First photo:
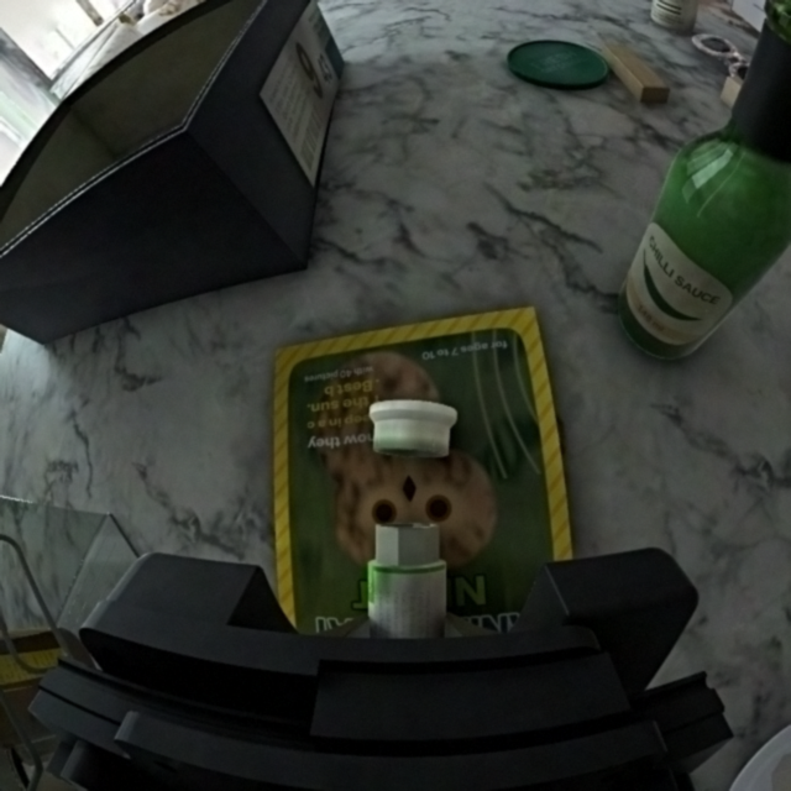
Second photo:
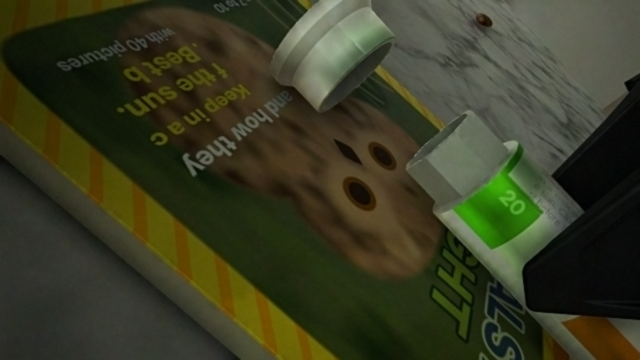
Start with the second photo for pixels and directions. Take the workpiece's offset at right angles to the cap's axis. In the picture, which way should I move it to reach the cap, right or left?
left
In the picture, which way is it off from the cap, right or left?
right
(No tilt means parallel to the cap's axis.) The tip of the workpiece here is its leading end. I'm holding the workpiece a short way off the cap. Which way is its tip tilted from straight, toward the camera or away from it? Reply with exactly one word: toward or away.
toward
